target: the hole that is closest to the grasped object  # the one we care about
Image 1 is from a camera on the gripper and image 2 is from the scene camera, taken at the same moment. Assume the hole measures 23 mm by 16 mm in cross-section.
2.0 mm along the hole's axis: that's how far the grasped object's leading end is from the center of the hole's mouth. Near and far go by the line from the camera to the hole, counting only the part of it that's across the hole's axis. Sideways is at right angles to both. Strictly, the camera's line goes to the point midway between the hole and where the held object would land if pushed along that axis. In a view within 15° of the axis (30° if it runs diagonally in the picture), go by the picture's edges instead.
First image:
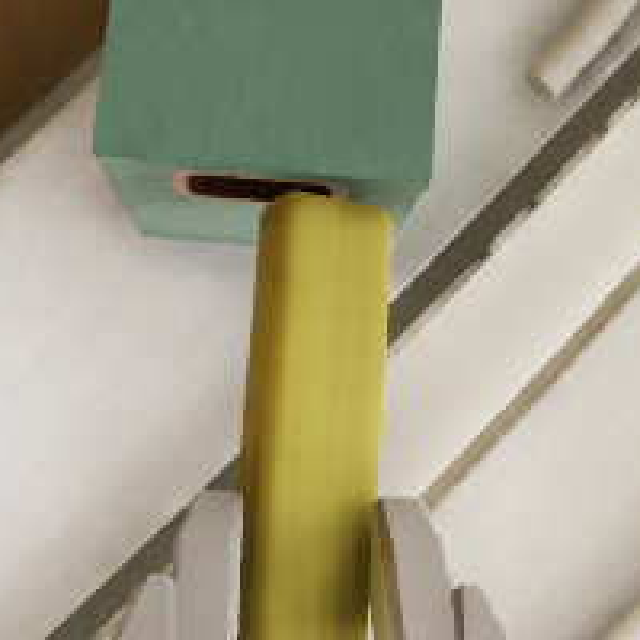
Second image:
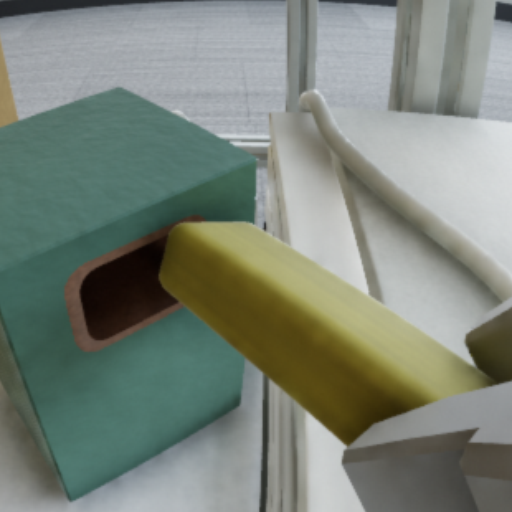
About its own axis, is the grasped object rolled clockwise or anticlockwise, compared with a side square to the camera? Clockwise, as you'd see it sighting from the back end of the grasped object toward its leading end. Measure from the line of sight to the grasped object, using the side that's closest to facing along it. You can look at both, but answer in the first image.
clockwise
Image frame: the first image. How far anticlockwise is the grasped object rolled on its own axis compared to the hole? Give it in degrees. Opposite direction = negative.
-23
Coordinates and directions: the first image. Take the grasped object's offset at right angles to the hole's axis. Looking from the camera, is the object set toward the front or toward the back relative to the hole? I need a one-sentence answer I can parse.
It is set toward the front.
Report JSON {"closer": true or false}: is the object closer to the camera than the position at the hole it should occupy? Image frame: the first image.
{"closer": true}
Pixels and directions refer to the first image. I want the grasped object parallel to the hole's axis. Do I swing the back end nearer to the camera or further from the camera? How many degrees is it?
further, 5°
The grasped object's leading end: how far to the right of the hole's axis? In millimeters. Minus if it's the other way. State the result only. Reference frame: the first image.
11
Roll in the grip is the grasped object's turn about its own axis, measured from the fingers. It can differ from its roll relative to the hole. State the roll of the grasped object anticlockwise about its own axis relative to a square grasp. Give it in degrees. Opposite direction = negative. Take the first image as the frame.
-21
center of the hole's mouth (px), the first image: (258, 190)
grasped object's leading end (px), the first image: (327, 204)
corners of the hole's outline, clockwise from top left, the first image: (182, 172), (334, 186), (329, 206), (188, 194)
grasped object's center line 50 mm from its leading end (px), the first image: (303, 532)
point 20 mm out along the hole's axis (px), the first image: (247, 317)
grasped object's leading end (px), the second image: (201, 249)
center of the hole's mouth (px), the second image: (143, 285)
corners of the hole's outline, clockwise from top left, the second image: (75, 277), (197, 221), (198, 292), (90, 347)
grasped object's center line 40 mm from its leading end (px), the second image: (387, 385)
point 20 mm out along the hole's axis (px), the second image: (216, 358)
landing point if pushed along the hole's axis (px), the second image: (194, 243)
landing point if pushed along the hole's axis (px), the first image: (328, 191)
